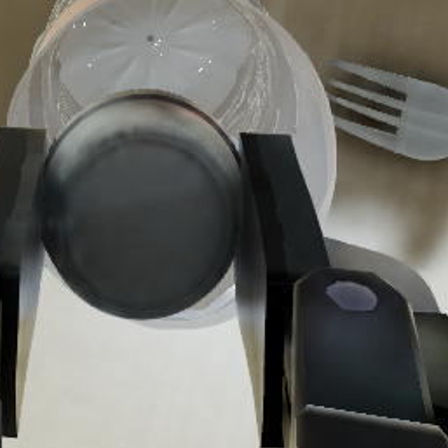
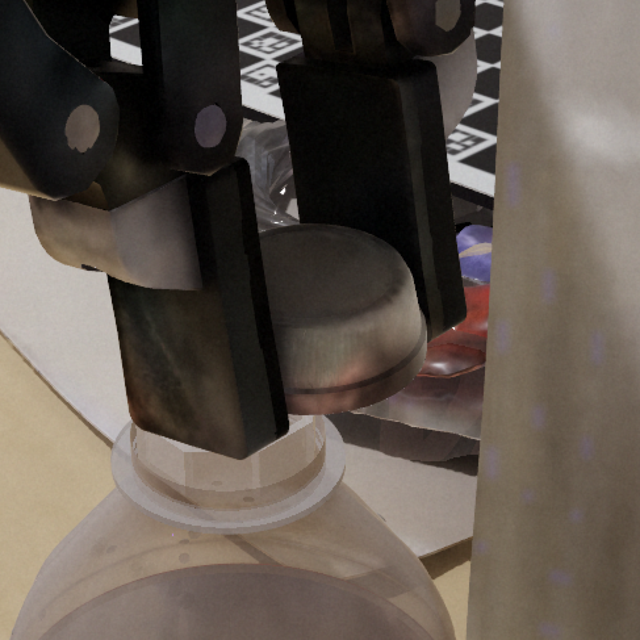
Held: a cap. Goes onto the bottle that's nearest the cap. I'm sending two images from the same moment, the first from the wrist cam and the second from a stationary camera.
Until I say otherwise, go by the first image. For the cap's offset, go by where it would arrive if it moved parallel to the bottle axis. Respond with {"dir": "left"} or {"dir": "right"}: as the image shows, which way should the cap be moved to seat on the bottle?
{"dir": "right"}
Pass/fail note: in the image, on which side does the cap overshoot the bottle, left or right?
Left
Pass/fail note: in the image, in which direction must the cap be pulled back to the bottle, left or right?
Right
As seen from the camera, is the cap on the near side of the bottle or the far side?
near
